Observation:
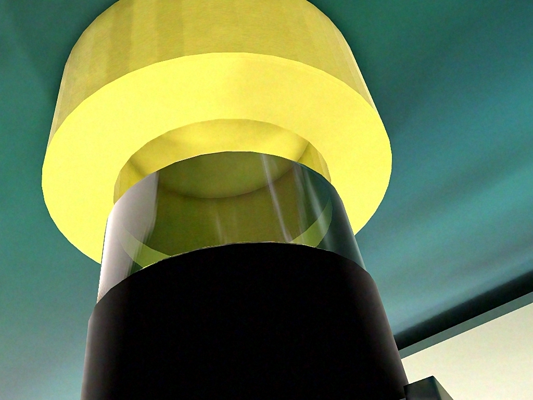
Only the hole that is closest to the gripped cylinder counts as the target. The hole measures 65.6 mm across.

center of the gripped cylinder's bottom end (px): (227, 228)
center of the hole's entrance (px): (225, 201)
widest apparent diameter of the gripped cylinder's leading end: 226 px
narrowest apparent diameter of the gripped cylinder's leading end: 139 px
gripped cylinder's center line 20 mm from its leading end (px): (235, 298)
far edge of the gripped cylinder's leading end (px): (233, 286)
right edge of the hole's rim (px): (330, 190)
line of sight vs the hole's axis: 50°
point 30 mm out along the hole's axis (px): (234, 287)
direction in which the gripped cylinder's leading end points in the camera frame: [-0.14, -0.75, 0.64]
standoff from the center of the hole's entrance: 21.9 mm
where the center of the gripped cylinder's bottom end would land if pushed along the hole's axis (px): (221, 166)
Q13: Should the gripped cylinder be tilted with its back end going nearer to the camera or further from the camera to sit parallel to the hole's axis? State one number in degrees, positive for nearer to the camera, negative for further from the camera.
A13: 0
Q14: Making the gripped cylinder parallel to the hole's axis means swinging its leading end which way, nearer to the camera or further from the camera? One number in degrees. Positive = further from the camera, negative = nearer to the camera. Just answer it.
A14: 0
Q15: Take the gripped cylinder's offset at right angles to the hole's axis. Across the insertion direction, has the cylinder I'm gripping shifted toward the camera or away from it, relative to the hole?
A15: It has shifted toward the camera.
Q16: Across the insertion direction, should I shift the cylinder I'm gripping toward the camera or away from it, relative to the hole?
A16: I should shift it away from the camera.
